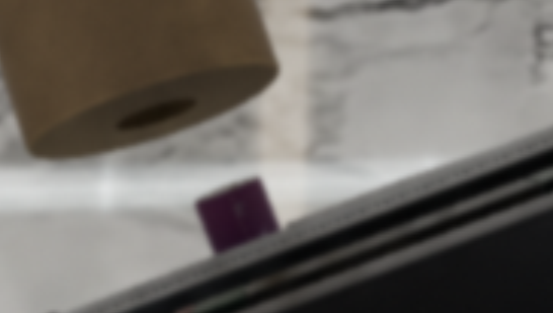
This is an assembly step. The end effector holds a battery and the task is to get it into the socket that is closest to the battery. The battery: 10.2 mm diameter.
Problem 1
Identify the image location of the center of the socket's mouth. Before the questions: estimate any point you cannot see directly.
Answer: [156, 114]

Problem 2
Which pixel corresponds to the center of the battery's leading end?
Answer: [225, 186]

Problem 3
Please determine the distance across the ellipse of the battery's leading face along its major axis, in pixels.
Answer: 73 px

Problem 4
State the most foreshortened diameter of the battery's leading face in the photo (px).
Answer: 5 px

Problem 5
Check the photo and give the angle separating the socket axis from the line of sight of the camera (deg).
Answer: 78.2°

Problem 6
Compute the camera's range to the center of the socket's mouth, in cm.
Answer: 15.9 cm

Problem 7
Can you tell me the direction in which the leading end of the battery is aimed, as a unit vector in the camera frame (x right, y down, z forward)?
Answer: [-0.36, -0.93, -0.08]

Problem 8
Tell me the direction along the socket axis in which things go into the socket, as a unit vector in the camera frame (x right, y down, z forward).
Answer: [-0.33, -0.94, 0.11]

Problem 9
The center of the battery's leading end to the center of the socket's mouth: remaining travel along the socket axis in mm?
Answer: 13.3 mm

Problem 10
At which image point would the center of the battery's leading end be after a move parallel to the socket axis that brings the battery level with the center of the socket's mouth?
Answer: [195, 98]

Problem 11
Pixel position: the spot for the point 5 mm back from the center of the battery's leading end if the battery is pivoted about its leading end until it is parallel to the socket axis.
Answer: [237, 219]

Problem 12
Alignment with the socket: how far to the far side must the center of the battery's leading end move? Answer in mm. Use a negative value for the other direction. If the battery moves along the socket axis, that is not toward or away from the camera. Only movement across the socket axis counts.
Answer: 1.9

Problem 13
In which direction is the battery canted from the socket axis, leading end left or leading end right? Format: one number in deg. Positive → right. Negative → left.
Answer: -2.9

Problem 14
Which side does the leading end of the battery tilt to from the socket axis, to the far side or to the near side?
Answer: Near side

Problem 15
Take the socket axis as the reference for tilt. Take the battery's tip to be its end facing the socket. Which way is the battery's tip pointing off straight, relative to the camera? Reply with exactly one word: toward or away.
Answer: toward
